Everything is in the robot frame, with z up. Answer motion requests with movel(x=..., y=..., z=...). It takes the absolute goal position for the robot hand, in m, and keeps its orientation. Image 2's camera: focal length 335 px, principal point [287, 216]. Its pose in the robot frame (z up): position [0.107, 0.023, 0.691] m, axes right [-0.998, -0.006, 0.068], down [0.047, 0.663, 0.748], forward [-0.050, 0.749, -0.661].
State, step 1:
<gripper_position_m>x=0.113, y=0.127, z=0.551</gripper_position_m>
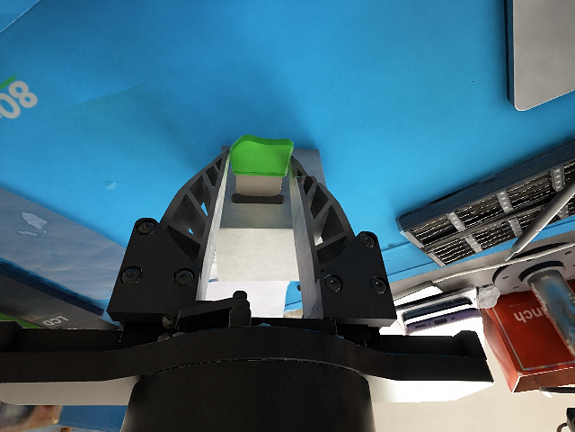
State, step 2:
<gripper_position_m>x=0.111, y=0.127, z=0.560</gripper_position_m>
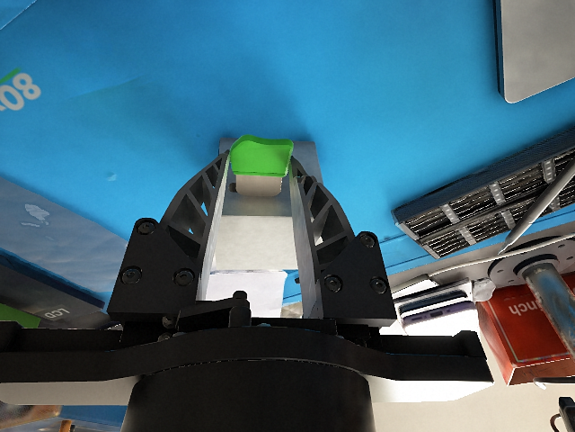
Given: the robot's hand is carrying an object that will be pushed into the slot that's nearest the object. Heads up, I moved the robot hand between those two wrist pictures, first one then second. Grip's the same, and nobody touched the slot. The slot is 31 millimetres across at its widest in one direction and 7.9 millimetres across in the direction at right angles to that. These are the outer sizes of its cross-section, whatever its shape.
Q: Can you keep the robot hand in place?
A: movel(x=0.111, y=0.127, z=0.560)
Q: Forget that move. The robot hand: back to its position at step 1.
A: movel(x=0.113, y=0.127, z=0.551)
